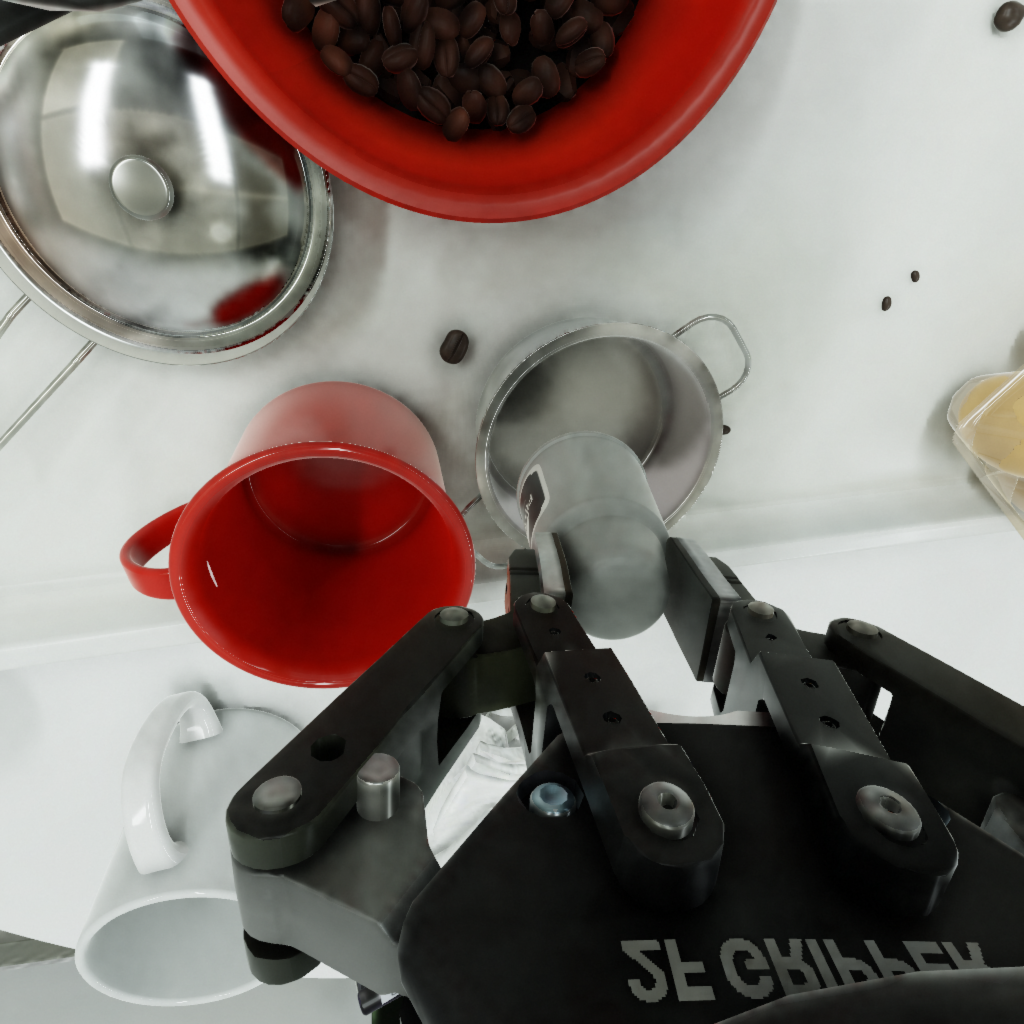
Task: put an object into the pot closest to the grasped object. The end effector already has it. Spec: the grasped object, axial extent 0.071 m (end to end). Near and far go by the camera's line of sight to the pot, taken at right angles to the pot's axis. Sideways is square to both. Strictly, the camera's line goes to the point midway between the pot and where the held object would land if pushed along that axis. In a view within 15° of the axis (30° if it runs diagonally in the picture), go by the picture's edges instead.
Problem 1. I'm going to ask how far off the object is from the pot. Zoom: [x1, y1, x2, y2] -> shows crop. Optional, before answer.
[230, 200, 800, 770]
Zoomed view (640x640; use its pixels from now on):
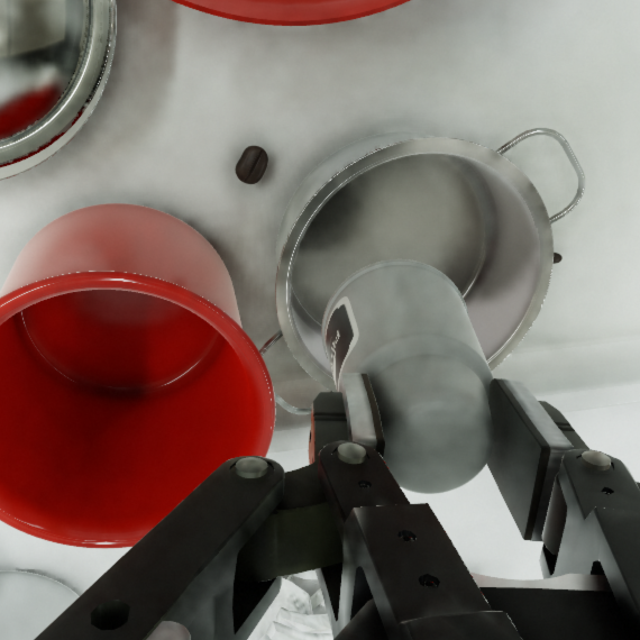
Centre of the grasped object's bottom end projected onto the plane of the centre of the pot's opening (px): (380, 306)
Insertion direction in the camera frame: [-0.19, -0.48, 0.86]
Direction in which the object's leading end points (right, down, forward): [-0.03, -0.42, 0.91]
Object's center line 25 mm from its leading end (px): (406, 362)
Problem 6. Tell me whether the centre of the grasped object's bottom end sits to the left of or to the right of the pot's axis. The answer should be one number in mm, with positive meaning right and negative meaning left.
-14.6
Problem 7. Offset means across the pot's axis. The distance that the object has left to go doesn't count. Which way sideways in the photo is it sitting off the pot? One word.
left
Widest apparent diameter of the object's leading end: 147 px
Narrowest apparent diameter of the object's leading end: 132 px
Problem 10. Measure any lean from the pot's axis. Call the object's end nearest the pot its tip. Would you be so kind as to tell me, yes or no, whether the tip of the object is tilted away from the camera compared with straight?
Yes
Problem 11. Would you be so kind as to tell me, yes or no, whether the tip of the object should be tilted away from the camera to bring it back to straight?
No
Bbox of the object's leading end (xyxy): [321, 258, 467, 392]
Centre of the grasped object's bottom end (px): (394, 328)
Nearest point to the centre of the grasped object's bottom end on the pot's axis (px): (435, 306)
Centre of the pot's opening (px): (418, 285)
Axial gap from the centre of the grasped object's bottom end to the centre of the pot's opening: 17.0 mm
